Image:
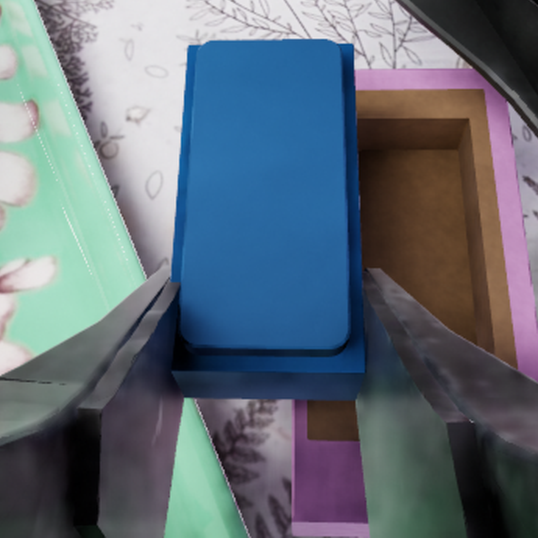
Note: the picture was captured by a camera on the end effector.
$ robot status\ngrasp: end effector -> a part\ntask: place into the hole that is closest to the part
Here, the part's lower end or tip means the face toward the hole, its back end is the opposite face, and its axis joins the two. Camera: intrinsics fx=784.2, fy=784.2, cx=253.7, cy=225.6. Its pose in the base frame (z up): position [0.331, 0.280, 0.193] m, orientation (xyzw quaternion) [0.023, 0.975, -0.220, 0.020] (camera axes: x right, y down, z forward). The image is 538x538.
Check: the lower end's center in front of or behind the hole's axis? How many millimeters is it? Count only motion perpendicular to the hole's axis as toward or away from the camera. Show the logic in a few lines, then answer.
Lower end at (270, 237), hole at (404, 247)
Gap along the axis ≈ 15.7 mm
Pushed straight in, it lands at (272, 267)
Its miss has a component of 36.2 px toward the viewer
Scale that way ≈ 4.28 px/mm
Offset = 36.2 / 4.28 = 8.5 mm
Answer: in front, 8.5 mm

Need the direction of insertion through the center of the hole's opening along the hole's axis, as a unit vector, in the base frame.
[0.00, 0.00, -1.00]

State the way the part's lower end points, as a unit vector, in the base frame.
[0.00, 0.00, -1.00]

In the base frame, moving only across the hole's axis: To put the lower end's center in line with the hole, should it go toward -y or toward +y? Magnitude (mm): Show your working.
Move to the right ≈ 27.4 mm, along [-0.98, 0.19, 0.00]
Move away from the viewer ≈ 8.5 mm, along [-0.19, -0.98, 0.00]
y: 27.4 × 0.19 + 8.5 × -0.98 = -3.1 mm
Answer: -y, 3.1 mm

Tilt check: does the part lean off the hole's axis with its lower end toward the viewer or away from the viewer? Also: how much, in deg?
0°

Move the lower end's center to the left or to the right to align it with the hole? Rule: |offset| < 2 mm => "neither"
right

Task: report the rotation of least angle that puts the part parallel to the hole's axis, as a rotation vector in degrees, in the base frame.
[0, 0, 0]

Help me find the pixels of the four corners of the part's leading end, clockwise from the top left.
(198, 101), (347, 100), (357, 401), (179, 398)

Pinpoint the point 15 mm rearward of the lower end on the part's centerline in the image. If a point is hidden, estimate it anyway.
(268, 202)

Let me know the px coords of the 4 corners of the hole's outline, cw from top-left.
(323, 118), (469, 117), (500, 401), (328, 399)

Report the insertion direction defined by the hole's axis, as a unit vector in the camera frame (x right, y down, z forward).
[0.05, 0.43, 0.90]

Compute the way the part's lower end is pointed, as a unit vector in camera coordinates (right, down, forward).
[0.04, 0.42, 0.90]

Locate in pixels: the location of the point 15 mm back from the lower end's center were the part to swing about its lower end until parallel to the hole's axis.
(267, 202)
